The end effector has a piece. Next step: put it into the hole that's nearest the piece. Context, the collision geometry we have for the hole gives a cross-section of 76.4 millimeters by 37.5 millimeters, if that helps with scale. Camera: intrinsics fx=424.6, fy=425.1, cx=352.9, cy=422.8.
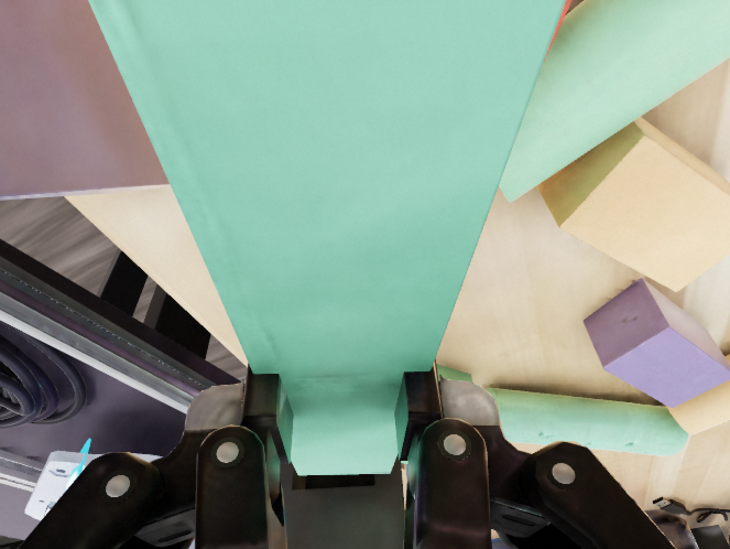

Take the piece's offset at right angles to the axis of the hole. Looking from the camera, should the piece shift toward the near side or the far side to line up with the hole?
Far side
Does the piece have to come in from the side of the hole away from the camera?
No
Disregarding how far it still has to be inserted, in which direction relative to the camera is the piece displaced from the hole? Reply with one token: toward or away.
toward
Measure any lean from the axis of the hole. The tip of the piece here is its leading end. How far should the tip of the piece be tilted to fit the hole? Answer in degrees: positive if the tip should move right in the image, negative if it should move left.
+4°
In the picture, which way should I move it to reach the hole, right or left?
left
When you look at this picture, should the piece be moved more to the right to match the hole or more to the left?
left
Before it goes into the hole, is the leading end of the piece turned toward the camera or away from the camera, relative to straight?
away
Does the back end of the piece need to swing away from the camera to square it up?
Yes
